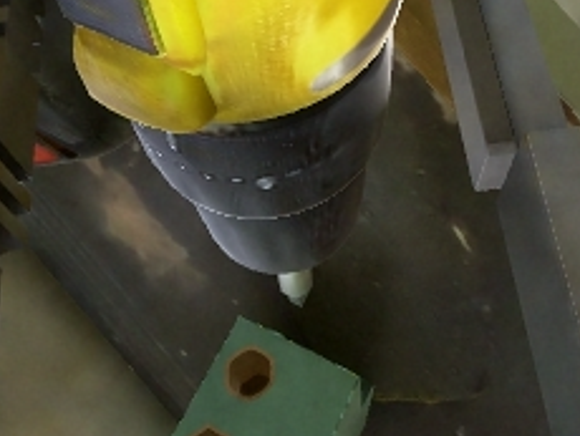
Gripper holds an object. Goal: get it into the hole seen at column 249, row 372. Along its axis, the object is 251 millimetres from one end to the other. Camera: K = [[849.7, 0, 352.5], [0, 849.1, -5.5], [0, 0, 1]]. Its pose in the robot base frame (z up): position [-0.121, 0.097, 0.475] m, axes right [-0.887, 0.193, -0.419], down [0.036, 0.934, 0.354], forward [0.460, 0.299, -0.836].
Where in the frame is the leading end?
[300, 304]
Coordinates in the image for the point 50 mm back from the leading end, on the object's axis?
[287, 237]
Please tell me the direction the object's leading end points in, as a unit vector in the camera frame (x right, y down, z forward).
[0.02, 0.63, 0.78]
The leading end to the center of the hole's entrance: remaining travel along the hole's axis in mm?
Hard to tell at this size: about 14 to 45 mm. A closer look would settle it.
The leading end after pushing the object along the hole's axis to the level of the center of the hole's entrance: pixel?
[305, 331]
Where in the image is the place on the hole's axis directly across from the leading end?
[239, 347]
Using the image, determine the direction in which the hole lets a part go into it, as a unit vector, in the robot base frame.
[0.37, 0.82, -0.43]
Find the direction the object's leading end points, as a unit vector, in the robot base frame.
[0.36, 0.82, -0.44]
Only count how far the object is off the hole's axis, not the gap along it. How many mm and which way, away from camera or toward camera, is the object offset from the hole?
6.5 mm away from the camera.
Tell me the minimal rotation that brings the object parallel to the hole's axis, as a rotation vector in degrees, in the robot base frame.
[0, 0, 0]
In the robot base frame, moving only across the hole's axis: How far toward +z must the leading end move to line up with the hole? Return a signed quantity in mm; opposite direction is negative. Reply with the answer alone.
+17.4
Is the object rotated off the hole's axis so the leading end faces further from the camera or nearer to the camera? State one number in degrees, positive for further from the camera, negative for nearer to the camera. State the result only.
-0.3
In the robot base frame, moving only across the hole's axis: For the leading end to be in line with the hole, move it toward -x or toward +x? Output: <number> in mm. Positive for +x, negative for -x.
+12.3
